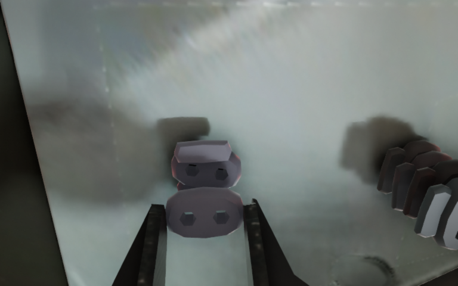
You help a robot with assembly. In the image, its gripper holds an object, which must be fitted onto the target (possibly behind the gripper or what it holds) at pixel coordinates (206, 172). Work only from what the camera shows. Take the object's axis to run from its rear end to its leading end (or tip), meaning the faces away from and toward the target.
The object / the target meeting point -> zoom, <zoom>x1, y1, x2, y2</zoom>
<zoom>130, 130, 260, 260</zoom>
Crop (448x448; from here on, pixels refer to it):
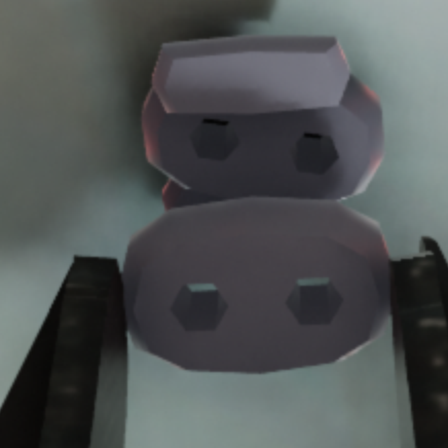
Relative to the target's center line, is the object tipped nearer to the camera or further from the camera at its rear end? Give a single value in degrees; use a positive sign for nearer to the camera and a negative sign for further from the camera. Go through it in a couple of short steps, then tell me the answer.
Leading end at x=258, y=265
10 mm back along its center line: x=256, y=321
If it were straight, that would be at x=257, y=337
The difference has a component of 15.9 px nearer to the camera
At about 10.89 px/mm, that's 15.9 / 10.89 = 1.5 mm
Its rear end leans asin(1.5 / 10) = 9° that way, so its leading end points further from the camera
Answer: 9
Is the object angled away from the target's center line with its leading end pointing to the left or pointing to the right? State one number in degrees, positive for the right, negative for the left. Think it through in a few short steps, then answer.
Leading end at x=258, y=265
10 mm back along its center line: x=256, y=321
If it were straight, that would be at x=257, y=337
The difference has a component of 1.2 px to the left
At about 13.12 px/mm, that's 1.2 / 13.12 = 0.1 mm
Its rear end leans asin(0.1 / 10) = 1° that way, so its leading end points to the right
Answer: 1
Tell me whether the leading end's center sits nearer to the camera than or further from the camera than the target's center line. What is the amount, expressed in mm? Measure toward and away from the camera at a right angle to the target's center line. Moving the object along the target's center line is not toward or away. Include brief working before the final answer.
Leading end at x=258, y=265, target at x=264, y=147
Gap along the axis ≈ 10.9 mm
Pushed straight on, it lands at x=259, y=199
Its miss has a component of 52.0 px further from the camera
Scale that way ≈ 9.75 px/mm
Offset = 52.0 / 9.75 = 5.3 mm
Answer: Further, 5.3 mm
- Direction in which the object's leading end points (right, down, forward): [-0.04, -0.26, 0.96]
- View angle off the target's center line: 28°
